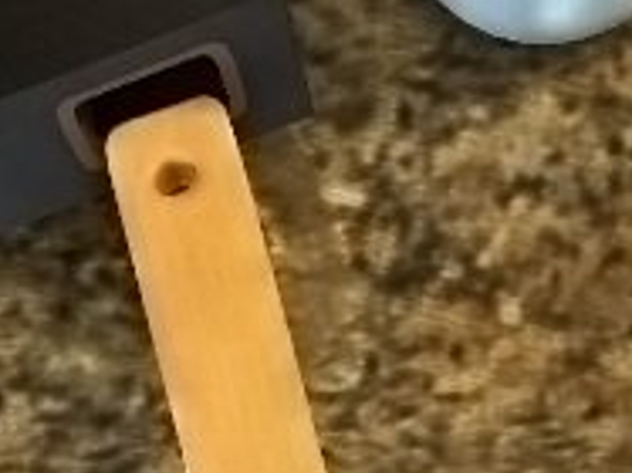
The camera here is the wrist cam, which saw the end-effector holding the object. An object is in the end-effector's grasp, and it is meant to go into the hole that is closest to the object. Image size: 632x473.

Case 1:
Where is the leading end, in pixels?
(164, 121)
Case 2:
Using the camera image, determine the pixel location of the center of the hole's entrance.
(153, 109)
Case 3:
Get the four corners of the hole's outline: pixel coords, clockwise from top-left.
(68, 106), (213, 49), (234, 113), (98, 164)
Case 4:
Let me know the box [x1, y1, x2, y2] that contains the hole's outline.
[68, 49, 234, 164]
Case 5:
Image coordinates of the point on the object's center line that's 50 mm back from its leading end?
(215, 316)
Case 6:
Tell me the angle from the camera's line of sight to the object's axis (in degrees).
42°
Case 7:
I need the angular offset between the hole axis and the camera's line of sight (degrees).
32°
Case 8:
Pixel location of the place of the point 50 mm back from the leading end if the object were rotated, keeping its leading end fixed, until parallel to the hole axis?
(203, 286)
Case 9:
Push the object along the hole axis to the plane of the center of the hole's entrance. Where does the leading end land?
(161, 109)
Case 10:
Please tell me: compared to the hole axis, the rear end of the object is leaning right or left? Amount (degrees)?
Right, 1°
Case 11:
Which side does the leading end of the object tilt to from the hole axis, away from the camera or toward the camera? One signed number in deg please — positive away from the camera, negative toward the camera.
-9
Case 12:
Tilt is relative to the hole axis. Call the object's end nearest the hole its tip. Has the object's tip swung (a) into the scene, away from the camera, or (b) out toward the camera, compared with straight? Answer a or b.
b
